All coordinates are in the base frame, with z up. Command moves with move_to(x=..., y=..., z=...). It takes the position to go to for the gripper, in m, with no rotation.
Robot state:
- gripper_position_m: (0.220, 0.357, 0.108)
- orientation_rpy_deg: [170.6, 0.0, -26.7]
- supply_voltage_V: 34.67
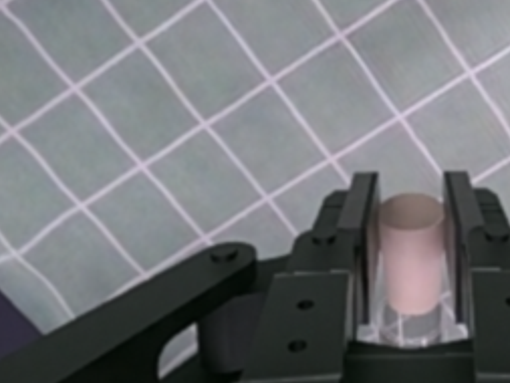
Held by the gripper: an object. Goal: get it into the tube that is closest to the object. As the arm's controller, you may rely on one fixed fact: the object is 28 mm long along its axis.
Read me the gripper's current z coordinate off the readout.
0.108
